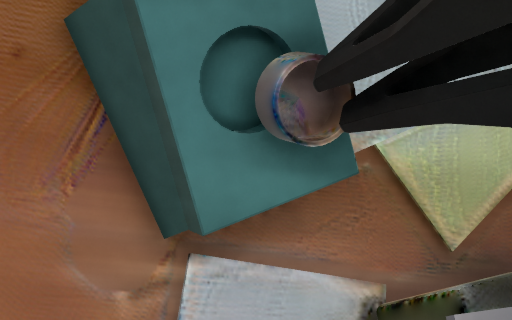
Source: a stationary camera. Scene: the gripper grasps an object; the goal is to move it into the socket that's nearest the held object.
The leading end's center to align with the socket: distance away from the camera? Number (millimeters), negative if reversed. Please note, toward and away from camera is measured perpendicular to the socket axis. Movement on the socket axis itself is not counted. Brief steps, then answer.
Leading end at (296, 96), socket at (249, 79)
Gap along the axis ≈ 5.5 mm
Pushed straight in, it lands at (287, 95)
Its miss has a component of 40.6 px further from the camera
Scale that way ≈ 3.03 px/mm
Offset = 40.6 / 3.03 = 13.4 mm
=> -13.4
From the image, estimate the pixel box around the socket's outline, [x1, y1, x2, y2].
[200, 25, 297, 133]
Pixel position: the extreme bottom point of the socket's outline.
(239, 132)
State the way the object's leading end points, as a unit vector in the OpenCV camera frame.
[-0.41, -0.13, 0.90]
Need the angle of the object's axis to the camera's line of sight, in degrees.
27
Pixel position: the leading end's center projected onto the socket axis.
(257, 81)
